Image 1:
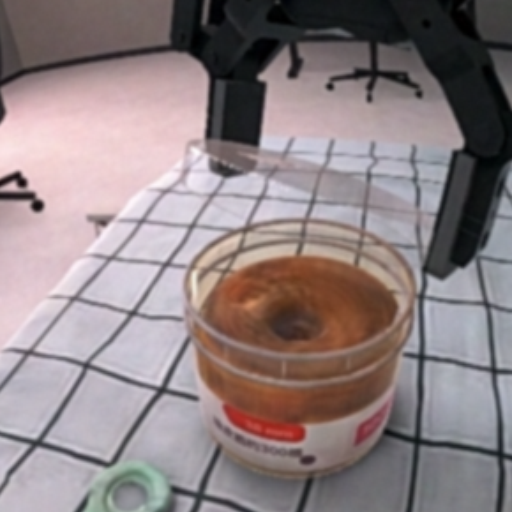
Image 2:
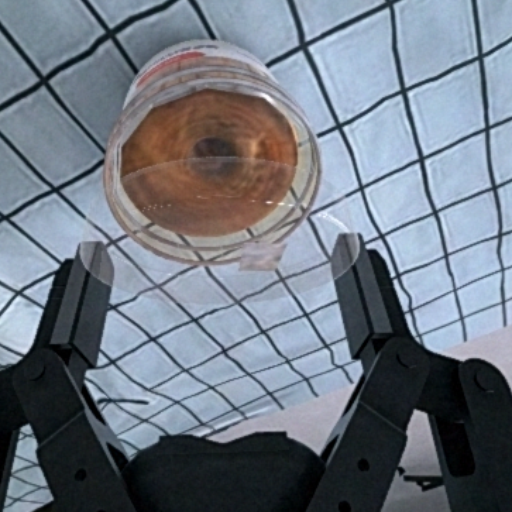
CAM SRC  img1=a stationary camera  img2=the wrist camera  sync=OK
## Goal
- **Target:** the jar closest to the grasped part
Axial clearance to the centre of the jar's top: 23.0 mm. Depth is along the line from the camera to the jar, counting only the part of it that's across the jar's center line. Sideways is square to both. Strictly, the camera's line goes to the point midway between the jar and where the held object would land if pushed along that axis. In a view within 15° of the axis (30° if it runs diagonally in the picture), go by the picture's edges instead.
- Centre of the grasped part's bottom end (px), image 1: (306, 210)
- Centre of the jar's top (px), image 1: (298, 273)
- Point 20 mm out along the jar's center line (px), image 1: (297, 222)
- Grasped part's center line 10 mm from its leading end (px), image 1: (314, 181)
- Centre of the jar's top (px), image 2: (216, 188)
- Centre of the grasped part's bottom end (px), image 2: (220, 234)
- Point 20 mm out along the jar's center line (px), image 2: (222, 220)
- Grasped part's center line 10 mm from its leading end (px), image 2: (221, 262)
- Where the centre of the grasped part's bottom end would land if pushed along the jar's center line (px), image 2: (215, 196)
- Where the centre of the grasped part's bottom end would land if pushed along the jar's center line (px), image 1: (306, 270)
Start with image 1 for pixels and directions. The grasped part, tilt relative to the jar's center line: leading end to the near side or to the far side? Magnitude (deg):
16 deg to the near side
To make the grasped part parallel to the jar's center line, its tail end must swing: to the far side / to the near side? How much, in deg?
16 deg to the near side
